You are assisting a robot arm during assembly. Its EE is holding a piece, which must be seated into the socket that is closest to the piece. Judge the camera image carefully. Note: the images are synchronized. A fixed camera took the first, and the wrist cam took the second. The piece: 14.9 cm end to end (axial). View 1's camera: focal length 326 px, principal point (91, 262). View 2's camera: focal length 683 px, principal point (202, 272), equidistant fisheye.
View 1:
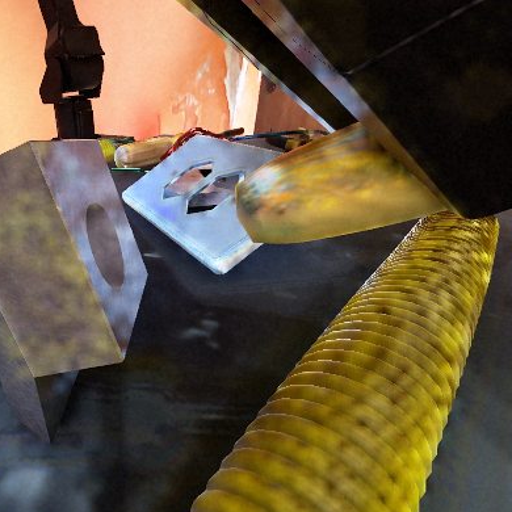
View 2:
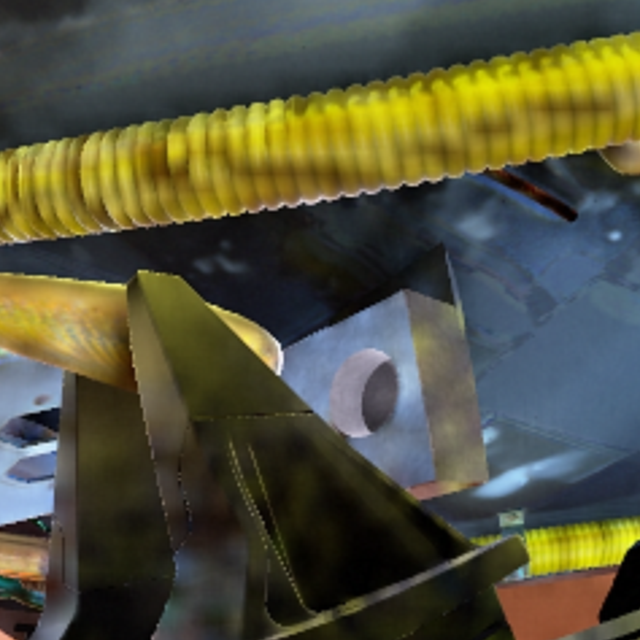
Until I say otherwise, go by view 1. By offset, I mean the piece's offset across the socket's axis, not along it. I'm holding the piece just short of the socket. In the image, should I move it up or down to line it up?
up
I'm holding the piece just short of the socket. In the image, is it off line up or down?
down
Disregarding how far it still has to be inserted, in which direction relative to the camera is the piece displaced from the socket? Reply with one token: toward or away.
away
